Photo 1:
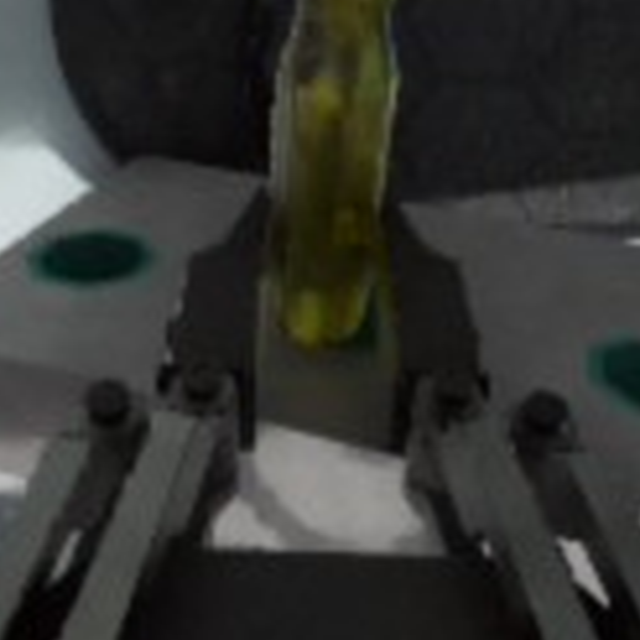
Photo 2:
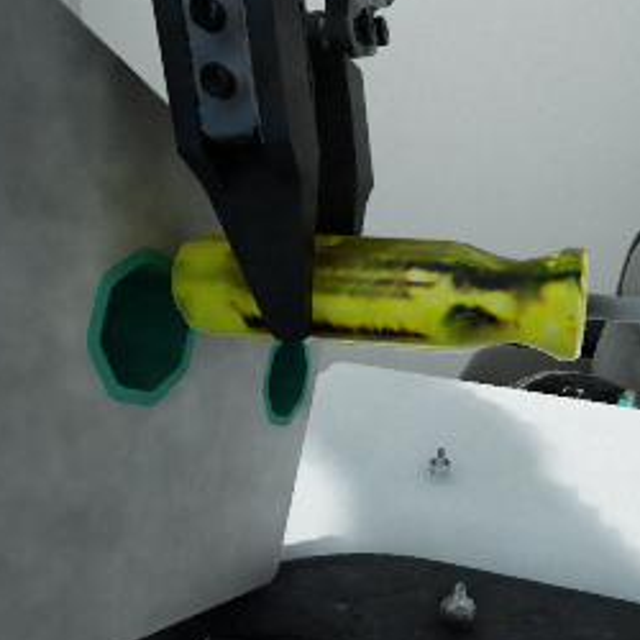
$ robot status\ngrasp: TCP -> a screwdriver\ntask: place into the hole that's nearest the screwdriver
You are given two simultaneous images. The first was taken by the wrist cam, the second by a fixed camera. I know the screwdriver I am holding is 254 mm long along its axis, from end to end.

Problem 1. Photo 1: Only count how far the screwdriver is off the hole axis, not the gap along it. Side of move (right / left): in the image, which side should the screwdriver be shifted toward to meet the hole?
Right
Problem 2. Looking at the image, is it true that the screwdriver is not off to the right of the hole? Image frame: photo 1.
Yes
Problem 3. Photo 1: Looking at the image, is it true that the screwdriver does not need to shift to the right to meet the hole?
No
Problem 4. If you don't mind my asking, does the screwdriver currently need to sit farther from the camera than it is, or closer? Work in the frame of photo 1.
farther
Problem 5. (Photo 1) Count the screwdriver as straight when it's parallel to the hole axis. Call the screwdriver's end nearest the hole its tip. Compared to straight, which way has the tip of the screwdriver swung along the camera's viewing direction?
Away from the camera
